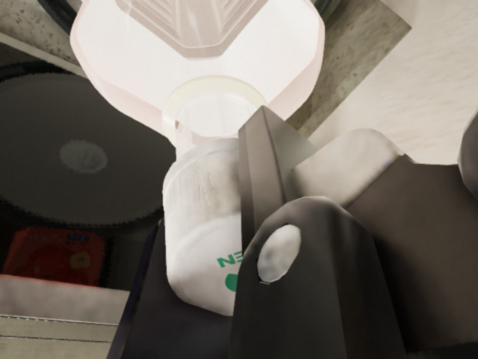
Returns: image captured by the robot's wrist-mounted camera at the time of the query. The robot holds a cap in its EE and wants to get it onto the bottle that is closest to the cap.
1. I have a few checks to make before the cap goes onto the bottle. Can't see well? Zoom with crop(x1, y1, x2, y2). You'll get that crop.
crop(130, 90, 360, 320)
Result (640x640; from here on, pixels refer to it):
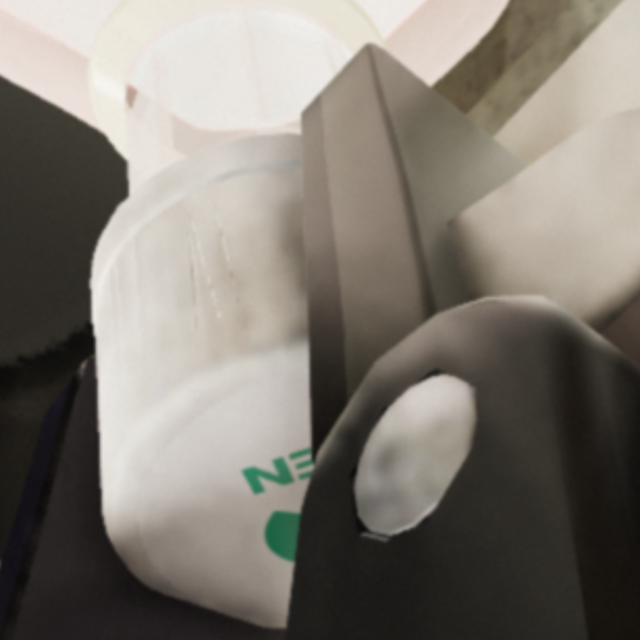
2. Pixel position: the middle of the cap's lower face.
[278, 288]
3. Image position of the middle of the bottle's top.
[269, 229]
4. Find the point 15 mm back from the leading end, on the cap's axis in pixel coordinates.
[307, 419]
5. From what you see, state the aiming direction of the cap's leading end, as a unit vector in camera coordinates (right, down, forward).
[-0.16, -0.60, 0.78]
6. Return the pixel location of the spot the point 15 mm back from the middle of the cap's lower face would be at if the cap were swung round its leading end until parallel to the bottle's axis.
[304, 440]
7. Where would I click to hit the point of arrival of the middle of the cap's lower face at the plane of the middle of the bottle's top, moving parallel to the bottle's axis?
[266, 216]
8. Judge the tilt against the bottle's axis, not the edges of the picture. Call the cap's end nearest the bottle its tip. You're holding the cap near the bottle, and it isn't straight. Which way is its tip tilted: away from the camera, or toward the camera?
away
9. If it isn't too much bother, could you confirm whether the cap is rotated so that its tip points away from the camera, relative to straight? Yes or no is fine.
Yes
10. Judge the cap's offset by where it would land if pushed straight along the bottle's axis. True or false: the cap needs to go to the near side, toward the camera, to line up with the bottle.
False
